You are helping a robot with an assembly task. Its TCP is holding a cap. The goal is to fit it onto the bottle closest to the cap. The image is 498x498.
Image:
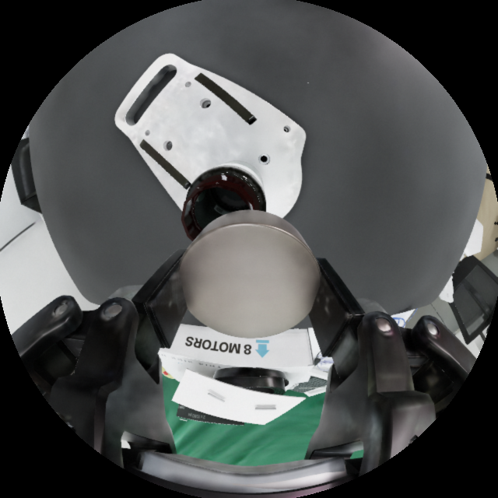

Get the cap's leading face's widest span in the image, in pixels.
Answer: 118
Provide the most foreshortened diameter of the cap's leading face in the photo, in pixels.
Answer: 102
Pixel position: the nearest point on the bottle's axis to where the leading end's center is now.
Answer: [200, 255]
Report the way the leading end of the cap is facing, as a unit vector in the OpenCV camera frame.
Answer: [0.04, -0.43, 0.90]
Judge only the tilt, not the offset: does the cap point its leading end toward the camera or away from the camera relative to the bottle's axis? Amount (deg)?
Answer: 6° away
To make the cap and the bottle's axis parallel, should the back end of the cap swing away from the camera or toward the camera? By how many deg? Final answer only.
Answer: 6° away
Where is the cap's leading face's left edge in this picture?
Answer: [191, 253]
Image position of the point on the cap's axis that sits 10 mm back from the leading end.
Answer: [249, 282]
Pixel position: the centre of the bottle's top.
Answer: [216, 222]
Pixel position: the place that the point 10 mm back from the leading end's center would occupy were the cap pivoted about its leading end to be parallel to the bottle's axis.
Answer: [248, 285]
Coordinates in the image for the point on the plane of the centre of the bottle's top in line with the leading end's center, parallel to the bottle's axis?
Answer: [252, 232]
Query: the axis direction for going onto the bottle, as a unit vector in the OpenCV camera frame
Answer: [0.05, -0.53, 0.85]
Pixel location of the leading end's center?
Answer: [249, 269]
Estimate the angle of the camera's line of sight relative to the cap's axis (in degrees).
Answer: 32
